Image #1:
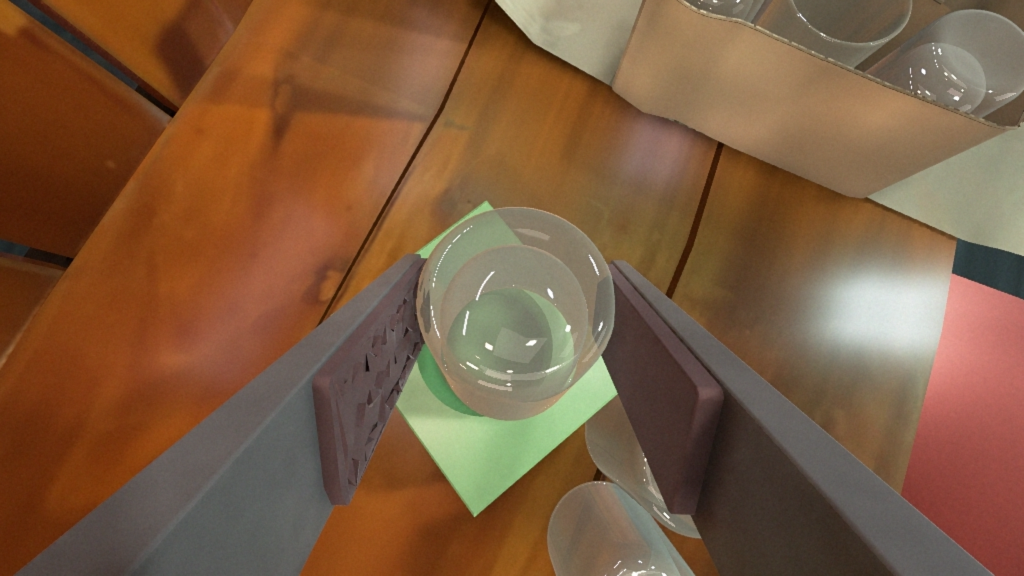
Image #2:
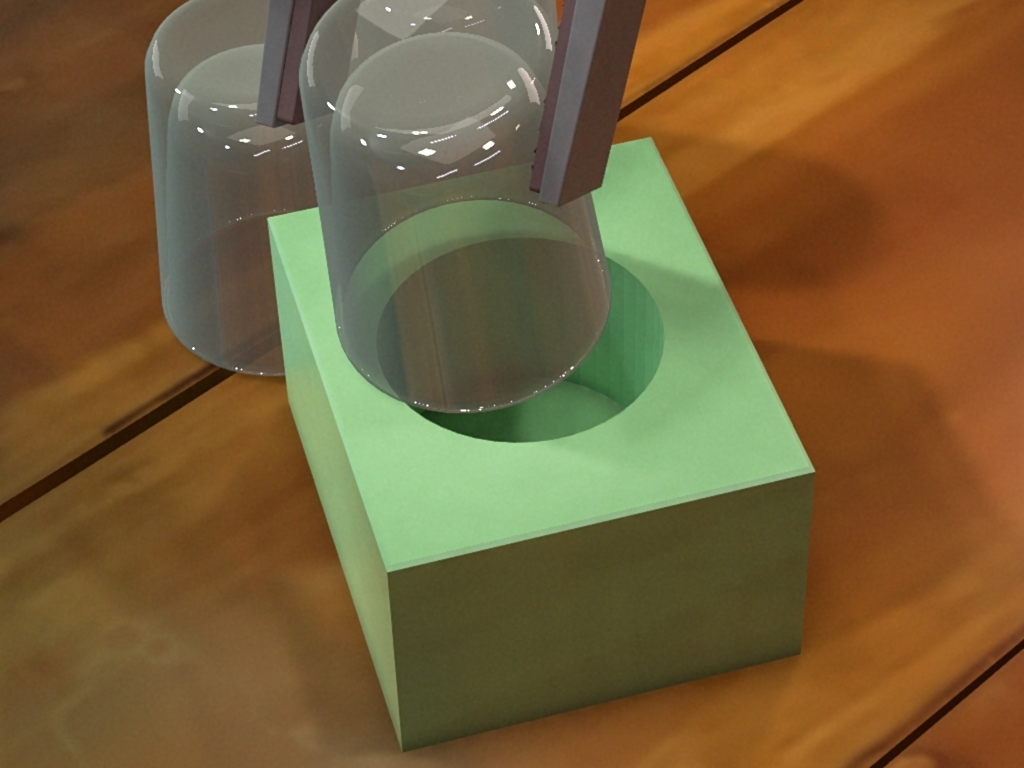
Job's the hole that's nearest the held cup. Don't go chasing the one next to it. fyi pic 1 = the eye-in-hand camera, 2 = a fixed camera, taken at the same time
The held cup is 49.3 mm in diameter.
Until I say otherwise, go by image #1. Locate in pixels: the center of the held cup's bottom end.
(509, 348)
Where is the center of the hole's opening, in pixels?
(484, 345)
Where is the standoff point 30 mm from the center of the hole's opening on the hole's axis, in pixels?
(477, 340)
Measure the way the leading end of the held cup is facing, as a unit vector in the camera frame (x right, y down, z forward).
[-0.03, 0.33, 0.94]
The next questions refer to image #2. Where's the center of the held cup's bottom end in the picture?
(473, 302)
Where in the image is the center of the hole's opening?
(520, 336)
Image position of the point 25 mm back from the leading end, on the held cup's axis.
(456, 213)
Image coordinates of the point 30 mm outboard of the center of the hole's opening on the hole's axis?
(516, 212)
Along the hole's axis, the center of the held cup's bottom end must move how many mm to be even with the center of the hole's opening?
4 mm
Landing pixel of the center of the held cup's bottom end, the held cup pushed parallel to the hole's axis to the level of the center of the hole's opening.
(473, 317)
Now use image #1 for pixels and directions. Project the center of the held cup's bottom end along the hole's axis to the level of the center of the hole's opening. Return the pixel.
(509, 349)
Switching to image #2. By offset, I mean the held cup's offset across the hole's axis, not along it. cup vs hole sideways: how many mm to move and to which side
8 mm, right
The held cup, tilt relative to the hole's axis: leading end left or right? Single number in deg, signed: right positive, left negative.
+4.8
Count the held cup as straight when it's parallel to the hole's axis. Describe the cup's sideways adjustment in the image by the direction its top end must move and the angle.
Right, 4.8°
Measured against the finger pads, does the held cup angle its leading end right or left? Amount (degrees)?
0.5° right
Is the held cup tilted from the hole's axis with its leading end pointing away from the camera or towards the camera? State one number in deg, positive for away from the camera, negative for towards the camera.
+7.3
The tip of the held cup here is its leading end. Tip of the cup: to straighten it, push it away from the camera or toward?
Toward
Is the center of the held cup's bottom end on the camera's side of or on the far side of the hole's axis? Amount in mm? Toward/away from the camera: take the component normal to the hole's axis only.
5 mm to the far side
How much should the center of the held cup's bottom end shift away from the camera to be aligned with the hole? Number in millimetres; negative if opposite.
-5
